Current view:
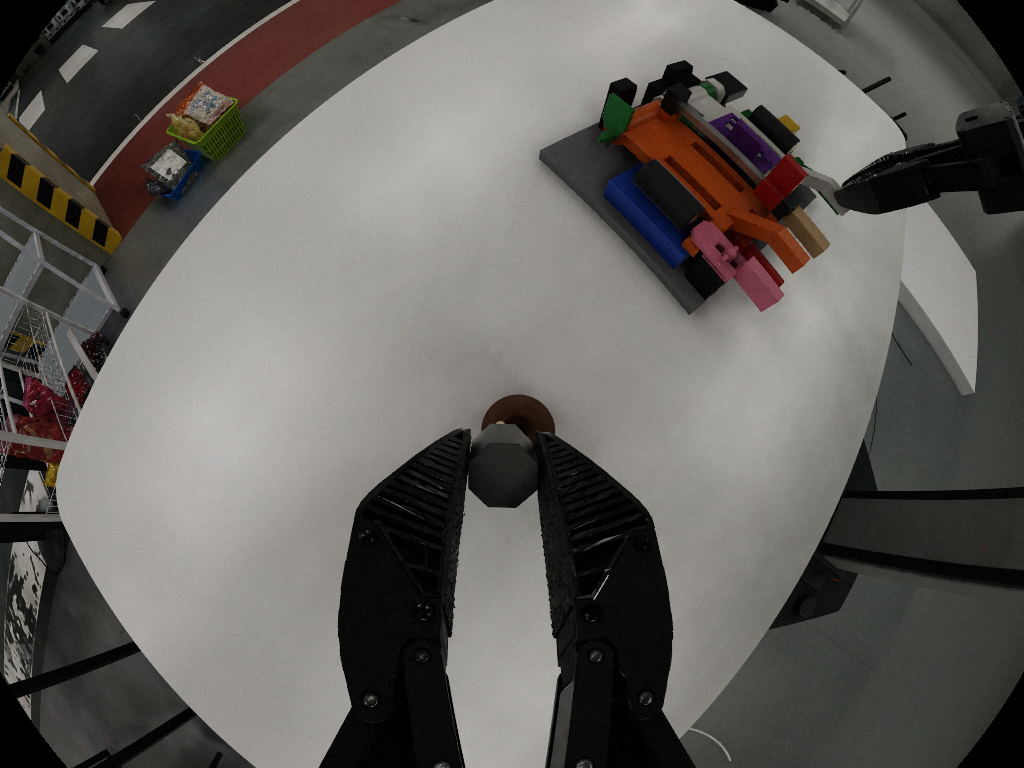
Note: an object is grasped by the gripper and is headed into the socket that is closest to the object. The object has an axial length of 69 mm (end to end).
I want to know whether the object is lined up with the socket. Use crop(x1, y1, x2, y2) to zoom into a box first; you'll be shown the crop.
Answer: crop(450, 360, 570, 480)
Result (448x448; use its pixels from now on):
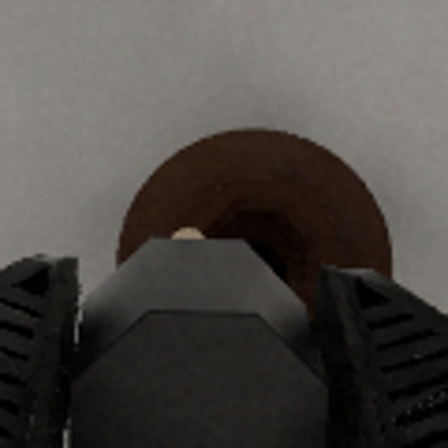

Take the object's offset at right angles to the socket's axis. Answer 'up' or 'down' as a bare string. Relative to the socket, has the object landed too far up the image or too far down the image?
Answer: up

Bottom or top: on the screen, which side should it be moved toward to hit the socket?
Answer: bottom

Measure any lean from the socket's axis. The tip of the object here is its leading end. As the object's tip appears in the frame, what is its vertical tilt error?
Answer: Tip tilted up

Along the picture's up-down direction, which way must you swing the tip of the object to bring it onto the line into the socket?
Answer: Downward

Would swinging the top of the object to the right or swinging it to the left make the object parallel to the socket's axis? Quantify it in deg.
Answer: left, 1 deg
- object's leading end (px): (187, 242)
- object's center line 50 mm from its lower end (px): (194, 364)
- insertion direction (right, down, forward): [-0.03, 0.19, 0.98]
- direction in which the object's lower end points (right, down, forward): [-0.04, -0.14, 0.99]
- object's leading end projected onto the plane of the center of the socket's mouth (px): (187, 248)
